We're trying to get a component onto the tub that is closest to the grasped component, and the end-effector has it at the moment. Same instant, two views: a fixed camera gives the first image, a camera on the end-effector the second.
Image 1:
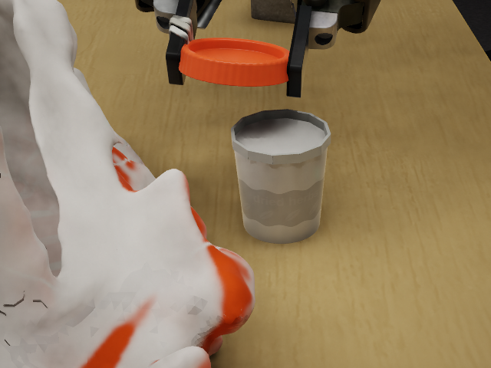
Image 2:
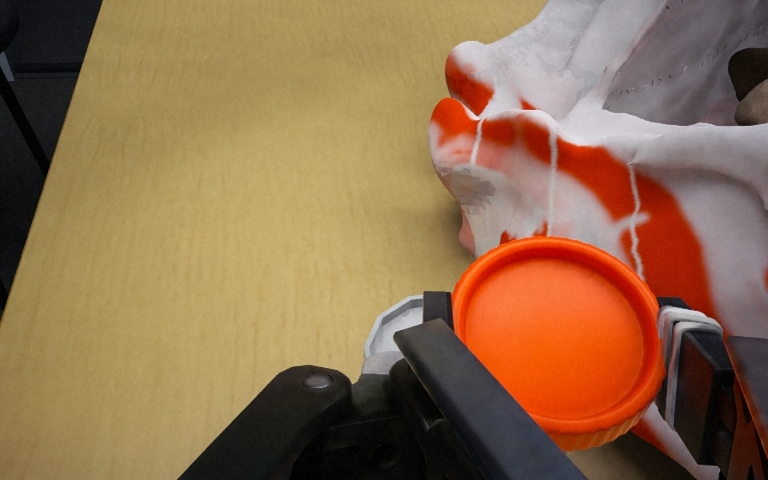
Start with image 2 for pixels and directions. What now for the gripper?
Tilt the component's top 12 deg away from the viewer, pivoting on its leading end. Move the component 24.1 mm to the left and 4.9 mm away from the viewer. Then push it straight on.
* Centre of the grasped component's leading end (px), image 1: (235, 71)
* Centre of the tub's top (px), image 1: (280, 131)
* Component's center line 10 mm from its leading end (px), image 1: (236, 50)
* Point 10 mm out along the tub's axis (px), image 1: (280, 111)
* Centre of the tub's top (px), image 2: (446, 354)
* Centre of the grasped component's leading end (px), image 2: (549, 344)
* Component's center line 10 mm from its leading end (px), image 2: (556, 325)
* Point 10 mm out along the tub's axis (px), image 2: (451, 332)
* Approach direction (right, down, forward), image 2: [-0.06, 0.71, 0.71]
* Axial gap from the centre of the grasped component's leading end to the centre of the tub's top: 23.2 mm
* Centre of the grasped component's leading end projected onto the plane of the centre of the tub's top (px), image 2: (529, 397)
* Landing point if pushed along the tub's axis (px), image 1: (237, 117)

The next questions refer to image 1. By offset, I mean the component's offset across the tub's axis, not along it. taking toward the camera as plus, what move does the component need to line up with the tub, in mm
+14.8 mm

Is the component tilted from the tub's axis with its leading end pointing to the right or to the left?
Left
